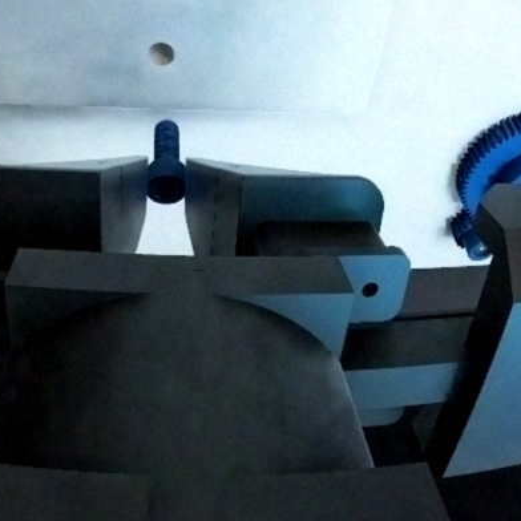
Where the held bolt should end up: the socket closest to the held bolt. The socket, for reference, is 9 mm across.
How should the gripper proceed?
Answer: Shift the held bolt 3 mm left and 17 mm closer to the camera. Then guide it straight in.
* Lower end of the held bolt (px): [166, 129]
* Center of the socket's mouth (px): [160, 54]
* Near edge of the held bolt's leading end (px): [167, 119]
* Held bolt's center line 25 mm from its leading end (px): [166, 183]
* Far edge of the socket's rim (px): [160, 66]
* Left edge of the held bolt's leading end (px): [154, 129]
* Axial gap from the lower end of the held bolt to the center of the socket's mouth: 18 mm
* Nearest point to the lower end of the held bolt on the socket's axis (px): [159, 87]
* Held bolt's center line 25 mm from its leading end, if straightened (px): [166, 184]
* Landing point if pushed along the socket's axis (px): [167, 95]
